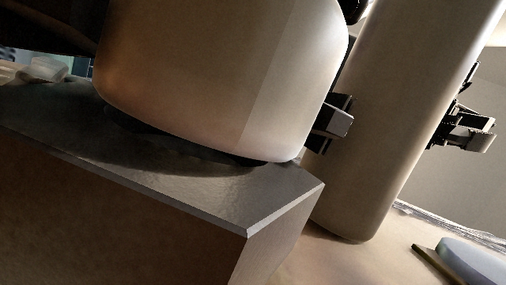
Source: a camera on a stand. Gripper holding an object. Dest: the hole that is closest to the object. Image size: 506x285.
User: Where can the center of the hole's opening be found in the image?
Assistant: (199, 131)
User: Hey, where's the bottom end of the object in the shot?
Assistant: (208, 126)
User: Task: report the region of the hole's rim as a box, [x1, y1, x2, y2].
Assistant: [103, 102, 268, 166]
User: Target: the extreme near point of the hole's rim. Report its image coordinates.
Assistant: (188, 155)
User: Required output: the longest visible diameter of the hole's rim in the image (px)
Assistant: 172
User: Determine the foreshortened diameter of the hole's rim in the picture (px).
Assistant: 38
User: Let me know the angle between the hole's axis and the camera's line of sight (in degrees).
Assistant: 77.7
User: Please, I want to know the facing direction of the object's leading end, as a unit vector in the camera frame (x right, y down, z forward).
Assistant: [-0.37, 0.92, 0.15]
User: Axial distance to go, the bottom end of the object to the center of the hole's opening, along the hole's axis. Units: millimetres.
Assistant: 5.8 mm
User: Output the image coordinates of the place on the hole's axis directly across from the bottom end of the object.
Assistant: (203, 118)
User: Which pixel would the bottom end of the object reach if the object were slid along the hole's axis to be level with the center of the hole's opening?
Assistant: (202, 141)
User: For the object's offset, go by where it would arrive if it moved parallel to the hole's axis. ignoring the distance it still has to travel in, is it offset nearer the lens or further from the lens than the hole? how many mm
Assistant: nearer the lens, 14.6 mm
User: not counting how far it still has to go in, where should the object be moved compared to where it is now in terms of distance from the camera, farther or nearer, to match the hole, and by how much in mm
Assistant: farther, 14.6 mm
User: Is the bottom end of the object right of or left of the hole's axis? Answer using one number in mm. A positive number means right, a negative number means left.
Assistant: 2.5
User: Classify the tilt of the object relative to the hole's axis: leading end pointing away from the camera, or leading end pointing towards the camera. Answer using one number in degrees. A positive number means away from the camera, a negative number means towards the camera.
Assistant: -1.3
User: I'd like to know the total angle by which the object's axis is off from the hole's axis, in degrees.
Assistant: 1.4
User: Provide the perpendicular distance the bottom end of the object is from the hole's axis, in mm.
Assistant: 14.8
